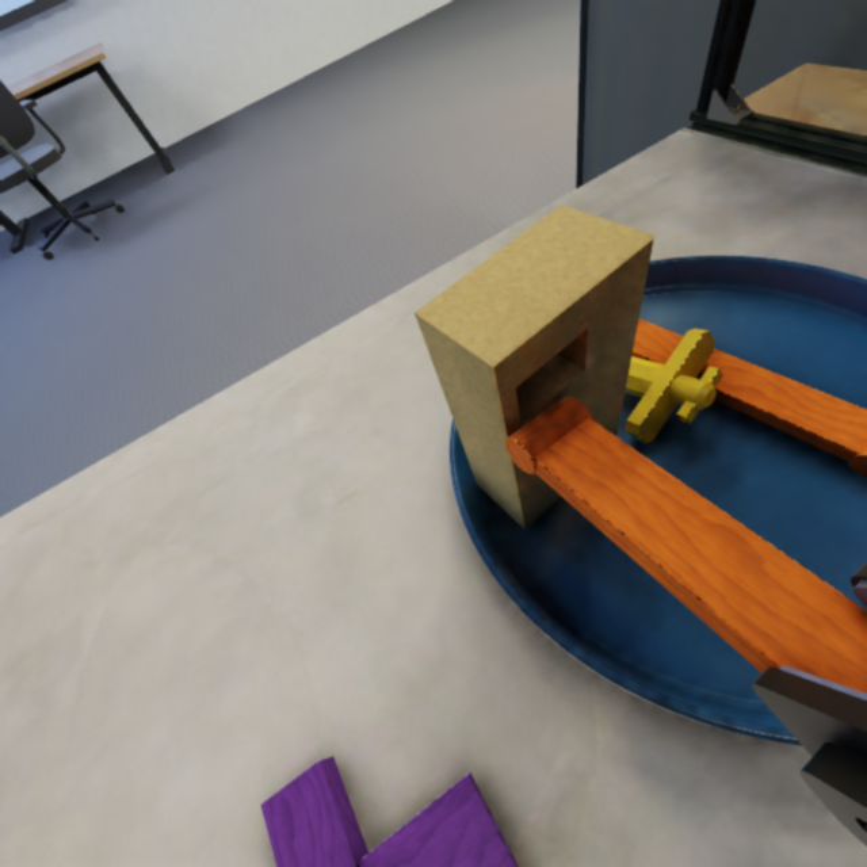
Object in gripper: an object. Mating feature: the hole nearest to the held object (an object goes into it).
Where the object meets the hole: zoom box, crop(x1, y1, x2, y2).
crop(407, 240, 867, 700)
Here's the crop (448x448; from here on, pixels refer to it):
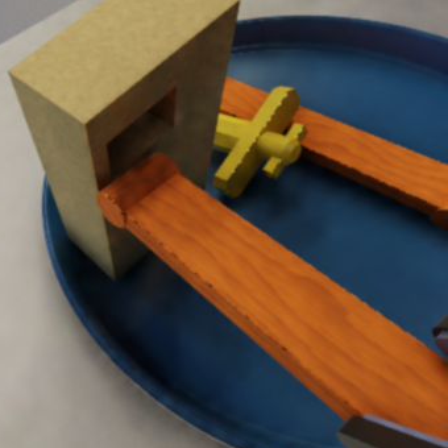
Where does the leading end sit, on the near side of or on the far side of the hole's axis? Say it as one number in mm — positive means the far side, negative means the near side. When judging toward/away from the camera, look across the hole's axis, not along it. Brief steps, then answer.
Leading end at (124, 178), hole at (142, 134)
Gap along the axis ≈ 2.2 mm
Pushed straight in, it lands at (119, 174)
Its miss has a component of 5.2 px to the far side
Scale that way ≈ 1.31 px/mm
Offset = 5.2 / 1.31 = 4.0 mm
Final answer: 4.0
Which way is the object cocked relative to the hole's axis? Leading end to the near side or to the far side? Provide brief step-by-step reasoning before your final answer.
If it were straight, the object would be seen about 65° from end-on
It's seen about 62° from end-on
Its rear end leans 65 - 62 = 3° to the near side, so its leading end points to the far side
Final answer: Far side
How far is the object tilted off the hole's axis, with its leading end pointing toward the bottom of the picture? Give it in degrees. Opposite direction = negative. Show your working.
Leading end at (124, 178)
50 mm back along its center line: (251, 278)
If it were straight, that would be at (255, 276)
The difference has a component of 3.6 px toward the bottom of the picture
At about 3.64 px/mm, that's 3.6 / 3.64 = 1.0 mm
Its rear end leans asin(1.0 / 50) = 1° that way, so its leading end points toward the top of the picture
Final answer: -1
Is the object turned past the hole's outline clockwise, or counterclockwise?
clockwise
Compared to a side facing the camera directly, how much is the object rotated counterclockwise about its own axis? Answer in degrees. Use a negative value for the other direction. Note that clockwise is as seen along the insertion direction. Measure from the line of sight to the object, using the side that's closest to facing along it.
-30
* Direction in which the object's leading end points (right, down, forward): [-0.56, -0.57, 0.60]
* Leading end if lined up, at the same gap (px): (147, 137)
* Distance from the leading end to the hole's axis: 16.2 mm
